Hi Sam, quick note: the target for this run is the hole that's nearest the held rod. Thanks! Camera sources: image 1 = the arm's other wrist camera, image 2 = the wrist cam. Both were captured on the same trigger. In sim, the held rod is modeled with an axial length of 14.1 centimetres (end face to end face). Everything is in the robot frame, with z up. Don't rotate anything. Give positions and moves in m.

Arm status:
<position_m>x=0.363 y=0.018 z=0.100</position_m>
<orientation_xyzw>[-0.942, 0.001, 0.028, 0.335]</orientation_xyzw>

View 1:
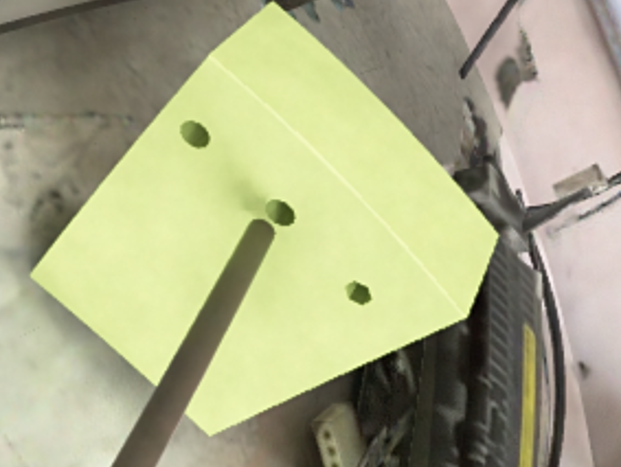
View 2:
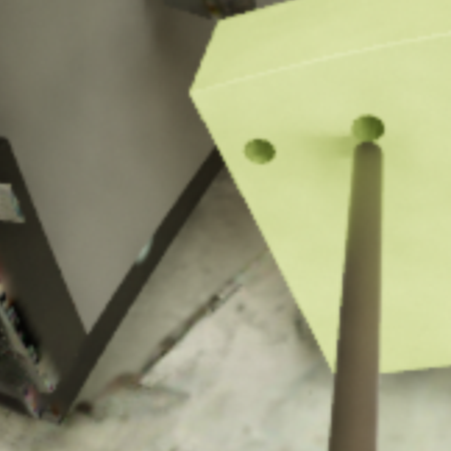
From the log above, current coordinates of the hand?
x=0.363 y=0.018 z=0.100
